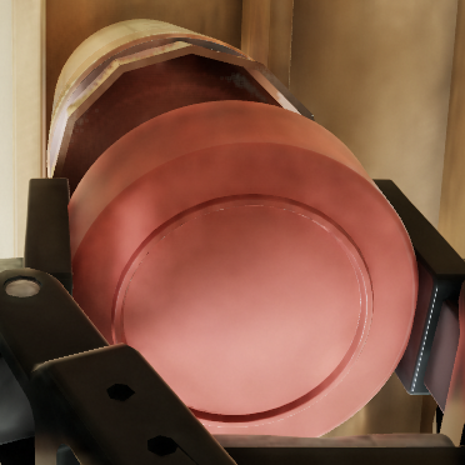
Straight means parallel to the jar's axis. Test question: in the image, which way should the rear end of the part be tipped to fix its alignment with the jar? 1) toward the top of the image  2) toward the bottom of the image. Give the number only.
1
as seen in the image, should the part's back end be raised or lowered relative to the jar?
it should be raised.
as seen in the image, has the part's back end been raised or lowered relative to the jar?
it's been lowered.
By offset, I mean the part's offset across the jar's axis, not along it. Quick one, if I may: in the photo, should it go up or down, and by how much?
Up, 11 mm
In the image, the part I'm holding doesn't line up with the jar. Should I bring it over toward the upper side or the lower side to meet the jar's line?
upper
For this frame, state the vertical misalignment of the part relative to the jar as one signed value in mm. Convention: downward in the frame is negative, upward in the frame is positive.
-11 mm
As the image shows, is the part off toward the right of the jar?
Yes
